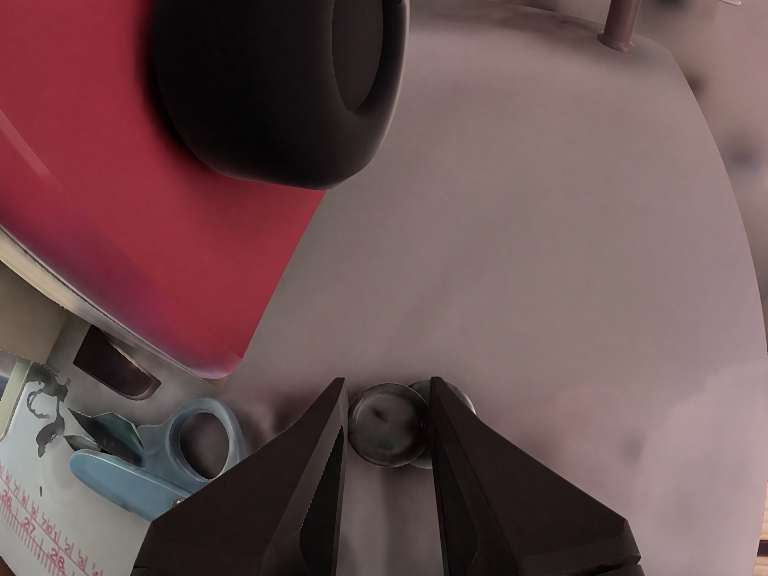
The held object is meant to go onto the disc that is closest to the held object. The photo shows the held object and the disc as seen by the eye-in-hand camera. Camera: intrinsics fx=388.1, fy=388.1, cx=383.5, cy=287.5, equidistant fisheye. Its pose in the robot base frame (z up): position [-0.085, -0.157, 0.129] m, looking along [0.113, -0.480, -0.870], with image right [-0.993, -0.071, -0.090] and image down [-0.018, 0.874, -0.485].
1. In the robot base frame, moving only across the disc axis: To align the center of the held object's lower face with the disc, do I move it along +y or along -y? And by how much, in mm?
-y, 2 mm
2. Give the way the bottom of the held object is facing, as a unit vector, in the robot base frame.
[0.07, 0.00, -1.00]
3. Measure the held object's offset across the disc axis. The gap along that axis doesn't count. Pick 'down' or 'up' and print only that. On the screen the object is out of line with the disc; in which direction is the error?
down
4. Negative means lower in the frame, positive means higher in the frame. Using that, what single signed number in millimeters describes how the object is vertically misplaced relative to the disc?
-1 mm
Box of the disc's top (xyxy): [385, 379, 476, 467]
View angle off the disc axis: 9.3°
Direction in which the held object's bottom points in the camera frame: [0.02, 0.48, 0.87]
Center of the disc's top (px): (431, 422)
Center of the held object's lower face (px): (388, 425)
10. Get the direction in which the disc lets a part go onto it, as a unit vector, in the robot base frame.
[0.00, 0.00, -1.00]
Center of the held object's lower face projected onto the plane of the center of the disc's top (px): (389, 426)
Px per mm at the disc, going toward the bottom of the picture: 3.0
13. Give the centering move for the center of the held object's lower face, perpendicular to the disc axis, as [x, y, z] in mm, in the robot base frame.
[-13.2, -2.0, 0.0]
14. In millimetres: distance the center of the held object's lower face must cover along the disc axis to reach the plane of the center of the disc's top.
Can't tell exactly from nearly end-on: probably 2 to 15 mm. A look from the side would settle it.
